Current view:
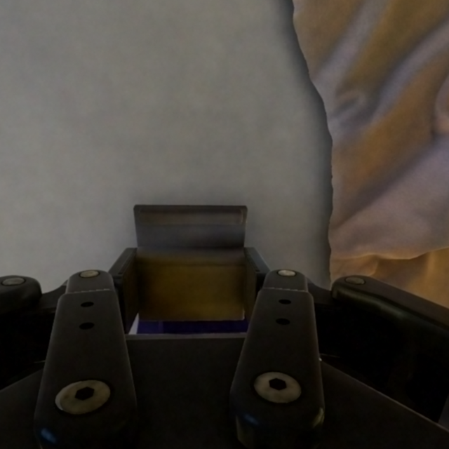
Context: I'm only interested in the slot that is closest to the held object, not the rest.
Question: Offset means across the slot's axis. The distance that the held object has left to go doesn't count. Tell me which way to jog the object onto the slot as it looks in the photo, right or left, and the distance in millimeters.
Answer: Right, 7.4 millimeters
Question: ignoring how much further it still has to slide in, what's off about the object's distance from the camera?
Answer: it's too close
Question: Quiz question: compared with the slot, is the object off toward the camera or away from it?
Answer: Toward it
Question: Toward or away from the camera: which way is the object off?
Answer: Toward the camera
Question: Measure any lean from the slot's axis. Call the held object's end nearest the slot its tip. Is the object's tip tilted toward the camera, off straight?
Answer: Yes.
